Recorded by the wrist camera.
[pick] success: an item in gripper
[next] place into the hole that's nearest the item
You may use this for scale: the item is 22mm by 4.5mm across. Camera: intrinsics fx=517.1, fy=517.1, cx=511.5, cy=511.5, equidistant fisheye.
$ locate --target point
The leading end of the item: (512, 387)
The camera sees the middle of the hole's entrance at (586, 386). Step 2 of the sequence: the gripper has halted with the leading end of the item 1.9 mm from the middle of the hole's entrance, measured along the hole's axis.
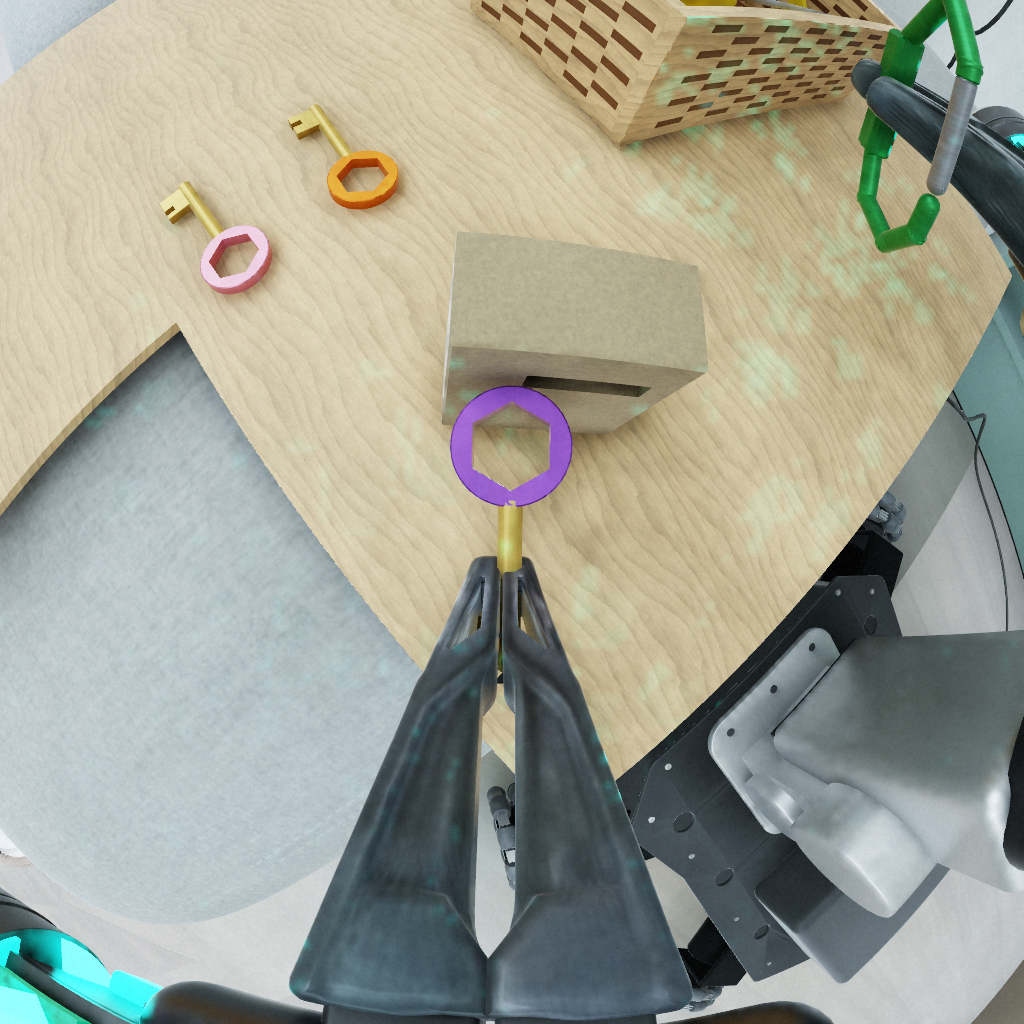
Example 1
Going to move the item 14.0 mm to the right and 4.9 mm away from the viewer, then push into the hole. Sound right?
Not yet. Tilt the item's rear end 6.5° toward the viewer, pivoting on its leading end. Turn it 9.9° clockwise, as seen from its rear end. Then make that move, and slide it straight in.
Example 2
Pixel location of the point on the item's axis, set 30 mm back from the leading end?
(509, 550)
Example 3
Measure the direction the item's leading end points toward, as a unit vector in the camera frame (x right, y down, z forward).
[0.02, -1.00, -0.05]
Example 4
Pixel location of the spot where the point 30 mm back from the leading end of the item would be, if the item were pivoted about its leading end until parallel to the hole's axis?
(508, 551)
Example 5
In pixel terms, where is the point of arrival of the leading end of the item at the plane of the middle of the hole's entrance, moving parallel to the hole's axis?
(512, 377)
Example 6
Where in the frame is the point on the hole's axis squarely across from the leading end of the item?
(586, 396)
